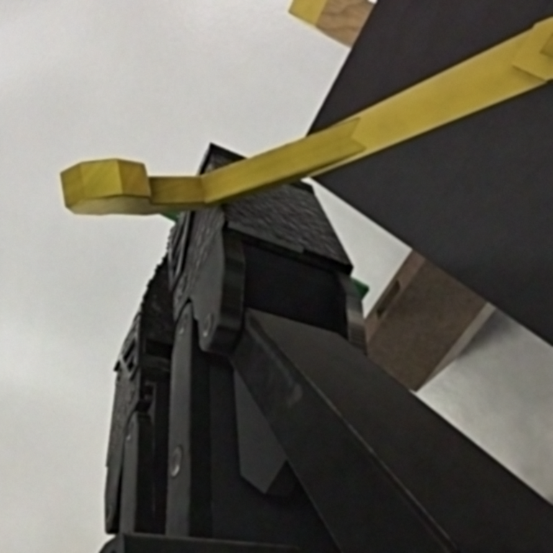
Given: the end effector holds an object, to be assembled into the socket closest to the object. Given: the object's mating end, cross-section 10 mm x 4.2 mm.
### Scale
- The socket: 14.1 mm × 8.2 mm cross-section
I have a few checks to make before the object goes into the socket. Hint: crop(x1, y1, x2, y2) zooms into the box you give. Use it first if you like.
crop(310, 250, 420, 360)
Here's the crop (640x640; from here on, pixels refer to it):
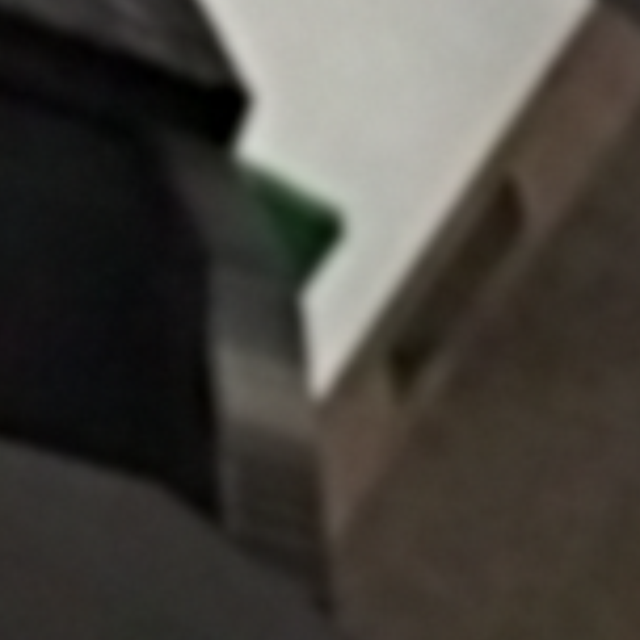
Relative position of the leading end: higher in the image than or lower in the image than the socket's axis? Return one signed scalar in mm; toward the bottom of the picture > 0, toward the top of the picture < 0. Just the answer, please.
3.8
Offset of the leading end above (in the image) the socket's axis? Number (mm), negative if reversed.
-3.8
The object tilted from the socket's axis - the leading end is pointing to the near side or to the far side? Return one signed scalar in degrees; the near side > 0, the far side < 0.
-1
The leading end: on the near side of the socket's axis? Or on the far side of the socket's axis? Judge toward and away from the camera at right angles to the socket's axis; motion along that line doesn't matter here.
far side
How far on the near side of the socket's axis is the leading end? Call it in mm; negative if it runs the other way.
-5.1
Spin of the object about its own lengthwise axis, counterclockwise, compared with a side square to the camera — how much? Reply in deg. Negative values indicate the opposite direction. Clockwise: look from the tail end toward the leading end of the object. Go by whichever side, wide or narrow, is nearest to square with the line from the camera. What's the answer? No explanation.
-24
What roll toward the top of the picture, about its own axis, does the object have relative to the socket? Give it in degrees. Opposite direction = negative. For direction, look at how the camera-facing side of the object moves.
-5
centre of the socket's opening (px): (453, 289)
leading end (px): (306, 284)
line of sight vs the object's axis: 74°
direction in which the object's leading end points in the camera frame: [0.89, 0.45, 0.09]
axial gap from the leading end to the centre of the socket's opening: 6.5 mm
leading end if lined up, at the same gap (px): (357, 238)
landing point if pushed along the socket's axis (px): (399, 333)
